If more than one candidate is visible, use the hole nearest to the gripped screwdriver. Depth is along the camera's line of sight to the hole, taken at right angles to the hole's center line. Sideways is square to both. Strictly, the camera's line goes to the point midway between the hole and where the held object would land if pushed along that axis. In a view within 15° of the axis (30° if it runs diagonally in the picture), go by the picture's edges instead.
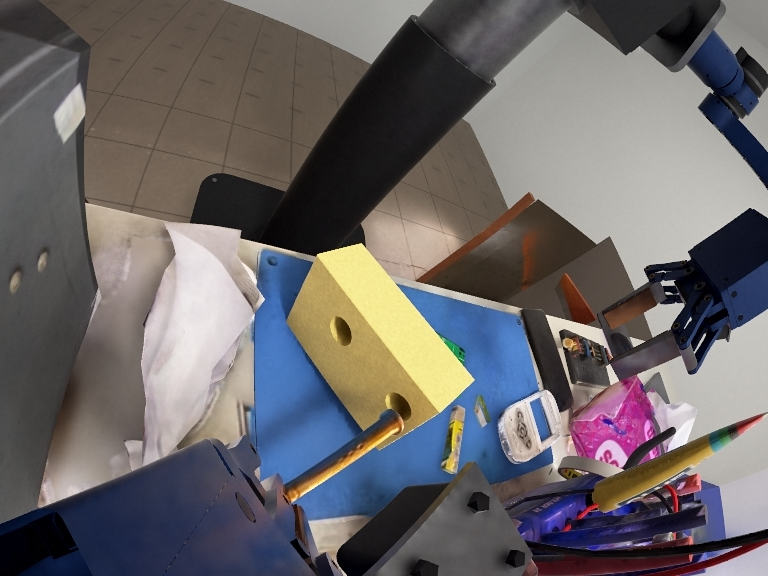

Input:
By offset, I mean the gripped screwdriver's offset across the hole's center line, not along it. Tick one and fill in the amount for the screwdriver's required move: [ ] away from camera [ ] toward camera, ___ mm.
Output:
Away from camera, 2.5 mm

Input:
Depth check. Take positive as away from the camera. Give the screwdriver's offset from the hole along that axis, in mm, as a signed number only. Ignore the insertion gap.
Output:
-2.5

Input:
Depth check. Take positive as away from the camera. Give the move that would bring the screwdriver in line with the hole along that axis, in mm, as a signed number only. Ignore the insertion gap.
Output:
+2.5

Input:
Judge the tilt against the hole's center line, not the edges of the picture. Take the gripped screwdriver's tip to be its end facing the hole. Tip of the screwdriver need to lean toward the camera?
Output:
No

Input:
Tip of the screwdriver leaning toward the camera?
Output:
Yes

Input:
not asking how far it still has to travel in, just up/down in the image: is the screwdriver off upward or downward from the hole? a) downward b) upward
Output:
a
